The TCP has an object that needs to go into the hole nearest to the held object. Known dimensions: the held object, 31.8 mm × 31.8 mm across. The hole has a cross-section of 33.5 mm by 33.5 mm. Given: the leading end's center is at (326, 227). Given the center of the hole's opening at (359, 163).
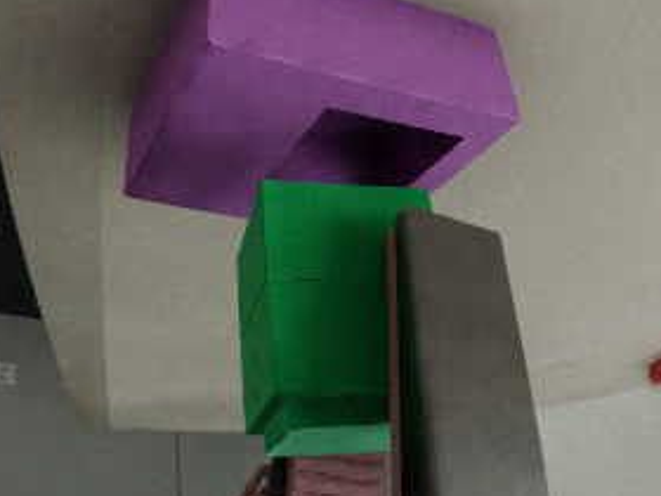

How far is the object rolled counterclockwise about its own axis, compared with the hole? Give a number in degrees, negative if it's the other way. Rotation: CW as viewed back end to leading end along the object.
13
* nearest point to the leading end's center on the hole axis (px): (368, 233)

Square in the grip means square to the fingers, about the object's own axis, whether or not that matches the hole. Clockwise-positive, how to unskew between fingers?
+14°

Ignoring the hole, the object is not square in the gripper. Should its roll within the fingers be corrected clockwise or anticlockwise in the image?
Clockwise
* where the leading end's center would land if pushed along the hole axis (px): (319, 155)

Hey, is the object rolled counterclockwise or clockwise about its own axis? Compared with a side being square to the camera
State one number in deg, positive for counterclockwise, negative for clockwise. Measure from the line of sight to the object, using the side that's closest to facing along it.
-17
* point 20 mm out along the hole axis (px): (370, 247)

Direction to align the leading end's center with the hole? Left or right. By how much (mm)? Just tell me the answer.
right, 8.3 mm

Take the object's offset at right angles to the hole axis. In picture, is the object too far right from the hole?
No
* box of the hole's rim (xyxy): [258, 106, 465, 206]
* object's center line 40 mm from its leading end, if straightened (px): (348, 426)
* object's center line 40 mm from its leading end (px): (351, 423)

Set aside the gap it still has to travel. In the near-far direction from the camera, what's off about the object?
It's too near the camera.

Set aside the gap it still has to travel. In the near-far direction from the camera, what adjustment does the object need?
Move it farther from the camera.

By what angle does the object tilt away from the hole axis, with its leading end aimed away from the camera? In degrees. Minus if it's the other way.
4
